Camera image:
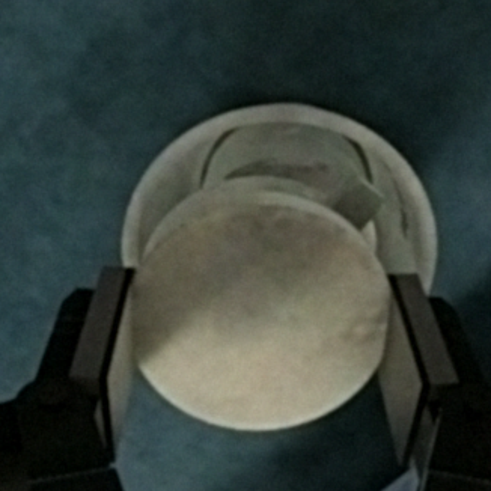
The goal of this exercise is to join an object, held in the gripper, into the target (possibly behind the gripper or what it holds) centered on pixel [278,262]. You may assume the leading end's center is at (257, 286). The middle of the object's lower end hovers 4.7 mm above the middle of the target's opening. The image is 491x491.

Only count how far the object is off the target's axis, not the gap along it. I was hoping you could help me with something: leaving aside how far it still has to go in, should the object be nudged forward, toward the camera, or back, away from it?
forward
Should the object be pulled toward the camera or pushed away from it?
pulled
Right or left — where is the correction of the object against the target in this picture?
Right
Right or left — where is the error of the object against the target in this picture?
Left
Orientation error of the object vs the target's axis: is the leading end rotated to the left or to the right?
left
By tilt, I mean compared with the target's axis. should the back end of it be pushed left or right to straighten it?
left
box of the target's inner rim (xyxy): [134, 121, 424, 382]
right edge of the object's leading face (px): (373, 287)
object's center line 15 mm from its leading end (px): (259, 318)
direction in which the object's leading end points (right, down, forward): [0.01, -0.16, 0.99]
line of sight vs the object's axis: 27.1°
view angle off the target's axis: 24.8°
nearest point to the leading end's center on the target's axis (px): (278, 271)
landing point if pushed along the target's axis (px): (258, 277)
